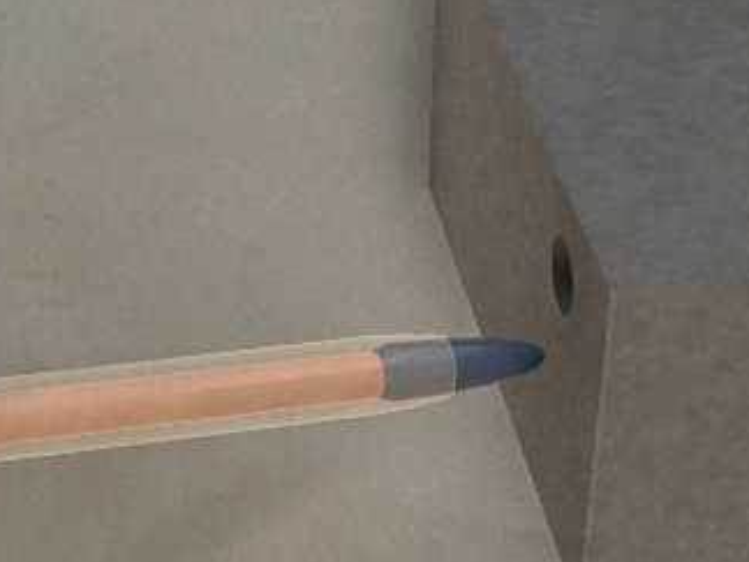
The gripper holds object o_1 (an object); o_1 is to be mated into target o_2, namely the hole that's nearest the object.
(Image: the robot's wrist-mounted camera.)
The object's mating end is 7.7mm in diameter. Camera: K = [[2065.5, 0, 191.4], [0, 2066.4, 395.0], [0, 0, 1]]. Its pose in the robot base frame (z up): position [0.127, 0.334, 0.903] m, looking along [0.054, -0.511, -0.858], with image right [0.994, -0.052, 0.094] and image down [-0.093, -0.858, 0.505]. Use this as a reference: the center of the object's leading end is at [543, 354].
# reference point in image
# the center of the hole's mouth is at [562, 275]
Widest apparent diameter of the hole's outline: 84 px
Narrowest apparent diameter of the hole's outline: 20 px
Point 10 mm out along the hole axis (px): [466, 284]
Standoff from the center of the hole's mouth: 3.4 mm
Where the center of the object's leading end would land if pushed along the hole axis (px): [576, 351]
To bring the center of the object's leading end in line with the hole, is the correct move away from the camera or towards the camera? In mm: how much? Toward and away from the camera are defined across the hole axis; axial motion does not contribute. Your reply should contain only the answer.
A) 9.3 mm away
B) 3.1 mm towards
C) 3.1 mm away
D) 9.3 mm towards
C
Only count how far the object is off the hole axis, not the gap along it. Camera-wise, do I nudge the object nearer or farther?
farther
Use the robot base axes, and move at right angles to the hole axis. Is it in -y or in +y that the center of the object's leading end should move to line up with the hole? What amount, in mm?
+y, 5.4 mm
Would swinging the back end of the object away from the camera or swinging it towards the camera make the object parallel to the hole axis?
Away
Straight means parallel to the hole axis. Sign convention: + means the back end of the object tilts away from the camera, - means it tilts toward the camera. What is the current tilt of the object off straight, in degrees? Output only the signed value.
-14
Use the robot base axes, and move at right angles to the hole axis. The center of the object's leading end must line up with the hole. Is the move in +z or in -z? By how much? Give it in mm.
-z, 6.6 mm
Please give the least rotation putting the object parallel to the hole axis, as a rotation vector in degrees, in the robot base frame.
[0, -13, 6]
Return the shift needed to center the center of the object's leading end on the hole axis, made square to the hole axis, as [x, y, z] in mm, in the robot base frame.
[0.0, 5.4, -6.6]
